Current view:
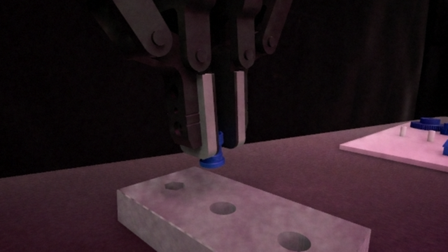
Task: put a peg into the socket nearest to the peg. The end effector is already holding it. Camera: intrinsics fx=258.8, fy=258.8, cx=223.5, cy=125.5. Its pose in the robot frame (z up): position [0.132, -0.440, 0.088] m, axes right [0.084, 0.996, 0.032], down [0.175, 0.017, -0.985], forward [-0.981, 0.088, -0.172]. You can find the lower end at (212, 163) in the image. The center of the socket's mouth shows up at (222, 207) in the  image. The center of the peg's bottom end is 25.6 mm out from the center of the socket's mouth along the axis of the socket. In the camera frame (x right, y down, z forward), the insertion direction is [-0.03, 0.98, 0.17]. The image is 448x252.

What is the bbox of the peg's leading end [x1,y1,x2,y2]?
[199, 159, 225, 168]
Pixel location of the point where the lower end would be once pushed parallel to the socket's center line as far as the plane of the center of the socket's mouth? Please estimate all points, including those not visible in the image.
(211, 210)
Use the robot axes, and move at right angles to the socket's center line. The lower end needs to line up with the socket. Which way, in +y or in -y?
+y
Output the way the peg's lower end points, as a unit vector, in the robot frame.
[-0.06, 0.10, -0.99]
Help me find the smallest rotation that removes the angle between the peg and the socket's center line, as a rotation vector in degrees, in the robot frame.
[-6, -3, 0]
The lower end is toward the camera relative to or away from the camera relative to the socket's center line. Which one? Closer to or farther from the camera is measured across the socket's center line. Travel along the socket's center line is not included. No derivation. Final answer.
Toward
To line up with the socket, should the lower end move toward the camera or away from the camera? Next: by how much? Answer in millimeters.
Away, 3 mm
